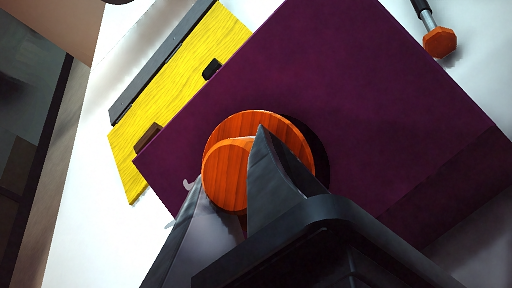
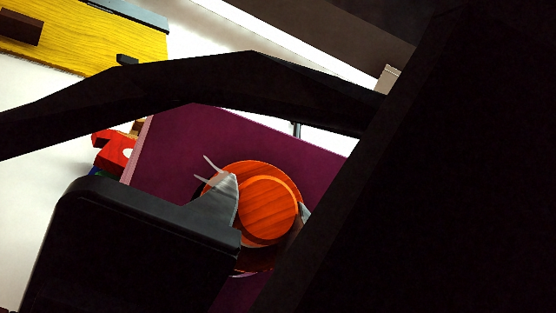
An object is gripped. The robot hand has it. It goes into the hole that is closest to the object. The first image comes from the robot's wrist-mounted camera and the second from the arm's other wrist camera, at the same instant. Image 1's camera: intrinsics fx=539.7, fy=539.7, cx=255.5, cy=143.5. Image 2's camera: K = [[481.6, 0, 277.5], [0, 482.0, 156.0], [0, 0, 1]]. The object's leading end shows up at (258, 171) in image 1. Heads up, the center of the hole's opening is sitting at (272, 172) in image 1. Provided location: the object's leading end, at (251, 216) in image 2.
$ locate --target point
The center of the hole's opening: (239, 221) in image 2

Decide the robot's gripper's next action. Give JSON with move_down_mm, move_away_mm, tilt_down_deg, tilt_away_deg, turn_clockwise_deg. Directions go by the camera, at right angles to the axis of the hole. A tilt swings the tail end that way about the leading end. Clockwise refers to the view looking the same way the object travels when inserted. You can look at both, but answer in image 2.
{"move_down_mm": 1.1, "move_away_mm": -1.0, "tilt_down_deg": 4, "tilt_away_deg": 2, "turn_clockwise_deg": 0}
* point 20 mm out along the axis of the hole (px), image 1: (246, 179)
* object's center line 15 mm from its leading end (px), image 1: (232, 177)
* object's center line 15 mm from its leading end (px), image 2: (266, 209)
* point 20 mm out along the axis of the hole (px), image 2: (260, 218)
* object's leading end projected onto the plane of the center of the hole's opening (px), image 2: (241, 218)
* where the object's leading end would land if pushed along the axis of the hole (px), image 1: (270, 167)
